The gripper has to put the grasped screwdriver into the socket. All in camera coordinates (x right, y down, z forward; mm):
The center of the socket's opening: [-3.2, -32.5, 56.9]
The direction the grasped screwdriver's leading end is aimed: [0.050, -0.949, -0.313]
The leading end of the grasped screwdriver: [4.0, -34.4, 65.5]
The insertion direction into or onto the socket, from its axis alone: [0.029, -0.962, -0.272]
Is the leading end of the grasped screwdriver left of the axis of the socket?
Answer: no
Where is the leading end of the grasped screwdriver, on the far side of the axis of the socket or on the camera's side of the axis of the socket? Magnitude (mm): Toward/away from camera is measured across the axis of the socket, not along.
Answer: 9 mm to the far side
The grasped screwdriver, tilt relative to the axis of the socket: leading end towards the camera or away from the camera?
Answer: towards
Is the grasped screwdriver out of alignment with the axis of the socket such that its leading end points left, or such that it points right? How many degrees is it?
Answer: 1° right
